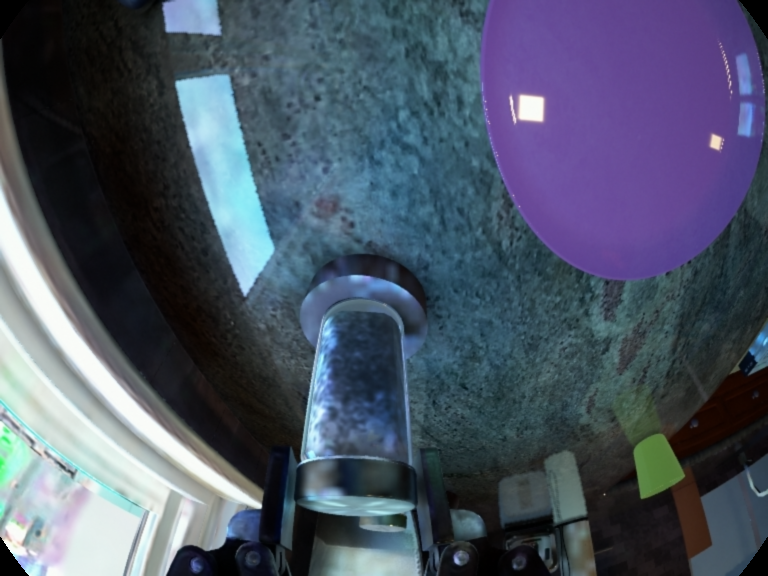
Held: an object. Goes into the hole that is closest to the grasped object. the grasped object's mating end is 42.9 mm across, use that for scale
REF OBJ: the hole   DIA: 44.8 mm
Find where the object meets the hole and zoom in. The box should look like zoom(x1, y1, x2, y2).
zoom(200, 220, 520, 540)
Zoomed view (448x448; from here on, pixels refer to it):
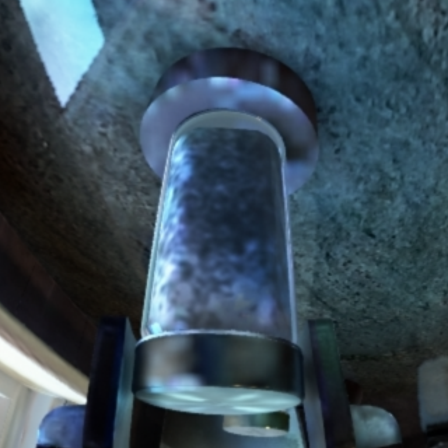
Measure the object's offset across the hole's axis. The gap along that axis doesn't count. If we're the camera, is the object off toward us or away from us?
toward us
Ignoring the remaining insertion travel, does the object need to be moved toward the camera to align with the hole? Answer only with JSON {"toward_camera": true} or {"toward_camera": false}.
{"toward_camera": false}
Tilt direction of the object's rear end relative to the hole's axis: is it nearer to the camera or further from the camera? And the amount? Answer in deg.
further, 1.5°
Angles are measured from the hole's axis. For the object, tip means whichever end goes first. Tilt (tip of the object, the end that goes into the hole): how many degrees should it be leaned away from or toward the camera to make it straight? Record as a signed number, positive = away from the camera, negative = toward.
1.5°
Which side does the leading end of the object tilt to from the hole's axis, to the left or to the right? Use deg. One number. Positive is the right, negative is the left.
-4.8
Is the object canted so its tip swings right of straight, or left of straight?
Left
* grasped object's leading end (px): [227, 147]
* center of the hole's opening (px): [227, 152]
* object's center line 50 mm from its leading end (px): [221, 267]
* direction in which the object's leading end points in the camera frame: [-0.01, -0.64, 0.77]
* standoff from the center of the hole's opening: 4.1 mm
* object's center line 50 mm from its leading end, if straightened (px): [208, 264]
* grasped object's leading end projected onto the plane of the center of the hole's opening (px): [228, 140]
